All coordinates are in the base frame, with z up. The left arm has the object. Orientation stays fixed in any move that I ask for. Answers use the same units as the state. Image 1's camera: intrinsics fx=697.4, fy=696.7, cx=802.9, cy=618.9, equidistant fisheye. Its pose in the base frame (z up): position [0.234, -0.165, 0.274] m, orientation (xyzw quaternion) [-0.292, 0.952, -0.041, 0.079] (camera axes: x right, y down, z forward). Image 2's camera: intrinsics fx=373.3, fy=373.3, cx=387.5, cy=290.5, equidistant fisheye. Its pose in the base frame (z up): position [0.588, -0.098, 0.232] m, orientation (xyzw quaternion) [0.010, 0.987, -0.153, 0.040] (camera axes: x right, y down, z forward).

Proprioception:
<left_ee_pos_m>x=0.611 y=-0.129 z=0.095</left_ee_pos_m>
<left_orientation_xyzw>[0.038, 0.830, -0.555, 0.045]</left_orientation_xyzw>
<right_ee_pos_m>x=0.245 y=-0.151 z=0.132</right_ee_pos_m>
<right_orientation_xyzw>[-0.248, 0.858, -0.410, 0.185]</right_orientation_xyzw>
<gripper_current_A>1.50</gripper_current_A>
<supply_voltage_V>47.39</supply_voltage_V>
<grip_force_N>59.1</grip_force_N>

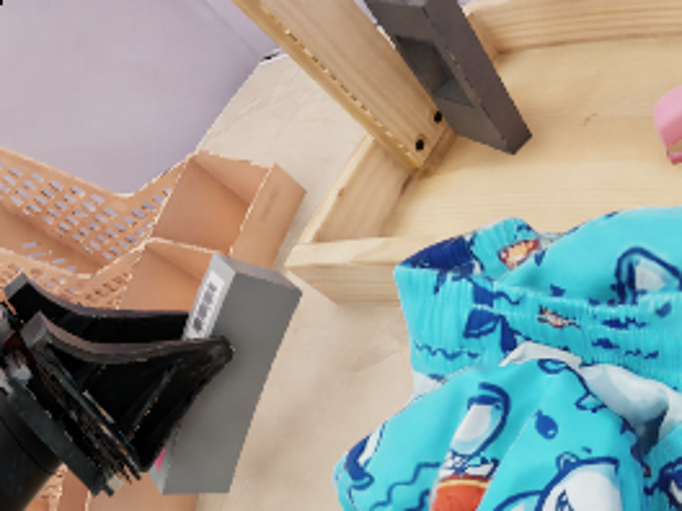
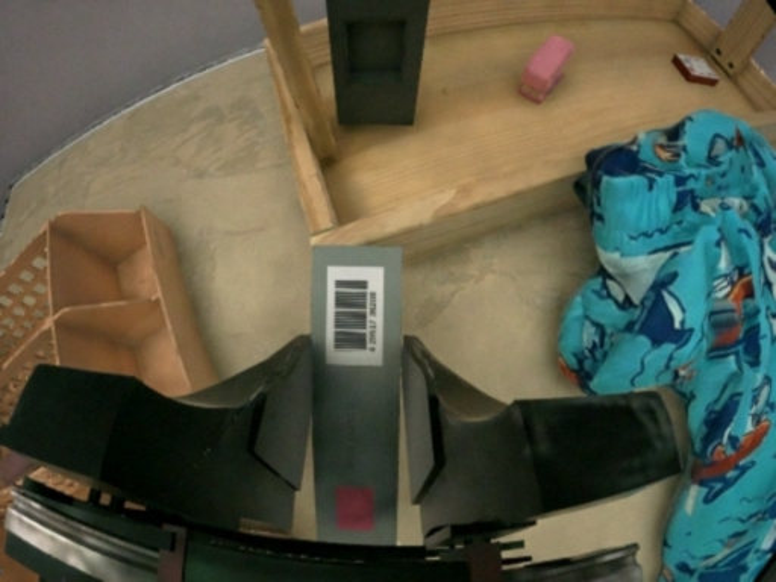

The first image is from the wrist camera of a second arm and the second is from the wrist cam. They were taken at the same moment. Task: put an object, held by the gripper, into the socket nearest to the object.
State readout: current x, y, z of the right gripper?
x=0.245 y=-0.151 z=0.132
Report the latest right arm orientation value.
[-0.248, 0.858, -0.410, 0.185]
